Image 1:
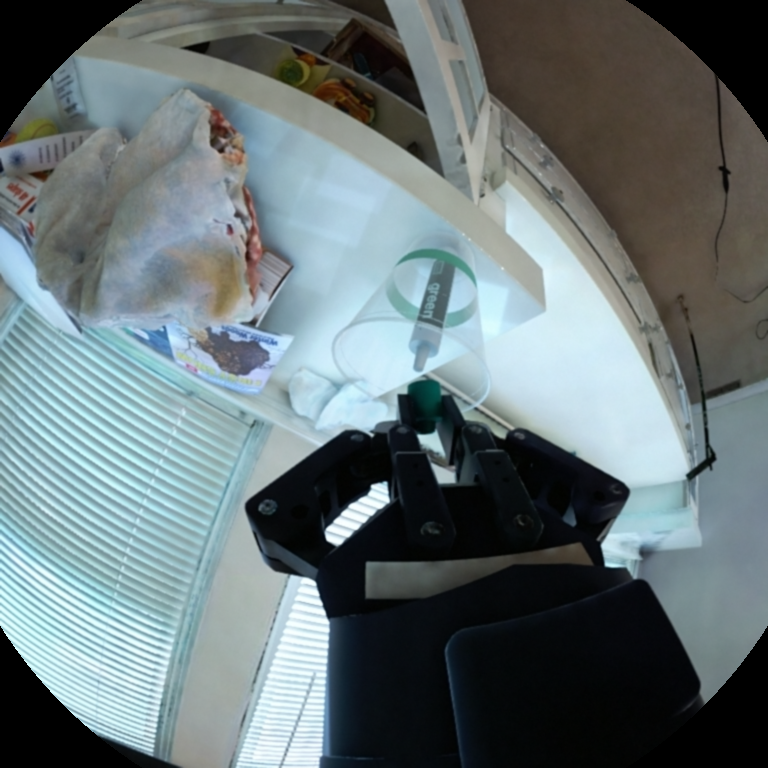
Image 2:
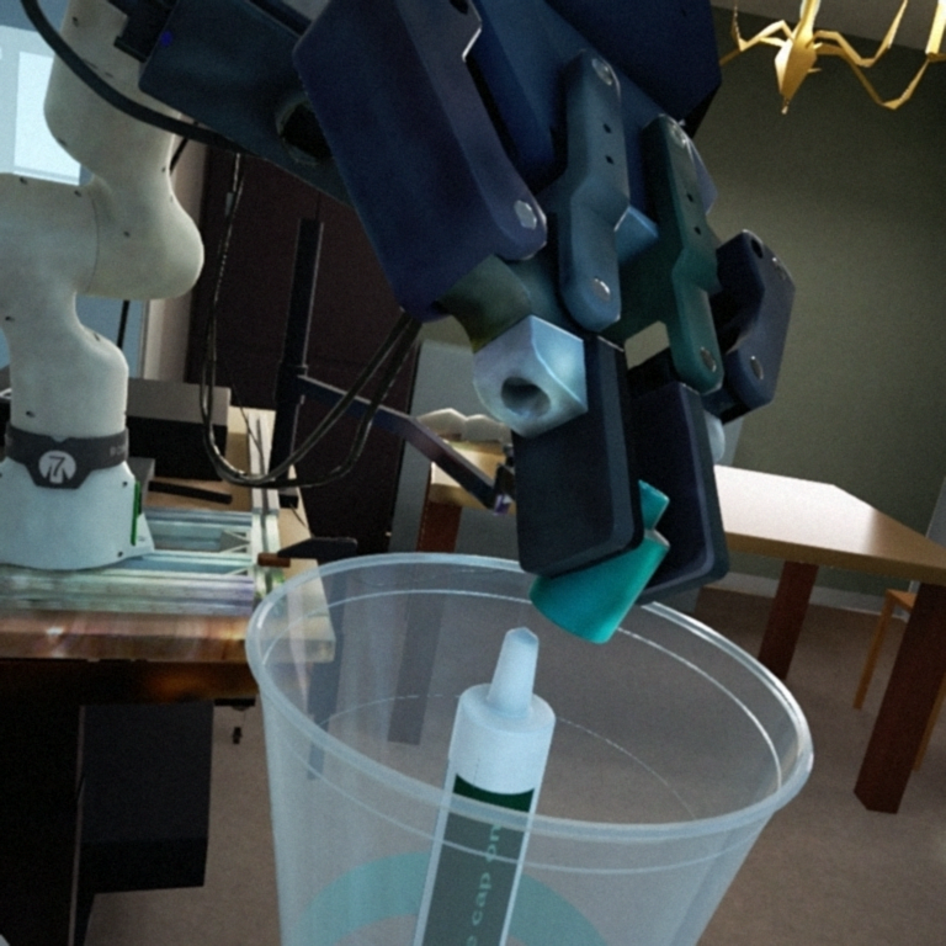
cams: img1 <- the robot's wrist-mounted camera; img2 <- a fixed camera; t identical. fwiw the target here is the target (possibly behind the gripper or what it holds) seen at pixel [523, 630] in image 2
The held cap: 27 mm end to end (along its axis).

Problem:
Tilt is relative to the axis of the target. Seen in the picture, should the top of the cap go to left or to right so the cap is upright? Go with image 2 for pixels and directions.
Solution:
left
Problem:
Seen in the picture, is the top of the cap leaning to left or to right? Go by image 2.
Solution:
right
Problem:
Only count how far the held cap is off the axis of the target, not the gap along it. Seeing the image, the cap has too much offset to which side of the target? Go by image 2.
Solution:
The right
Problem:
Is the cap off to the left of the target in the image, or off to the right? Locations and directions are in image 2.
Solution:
It's off to the right.
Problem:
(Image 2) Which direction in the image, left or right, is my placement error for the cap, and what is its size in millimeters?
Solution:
Right, 7 mm
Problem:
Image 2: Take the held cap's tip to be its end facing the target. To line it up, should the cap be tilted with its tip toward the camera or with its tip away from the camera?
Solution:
Tilt it 5° with its tip away from the camera.
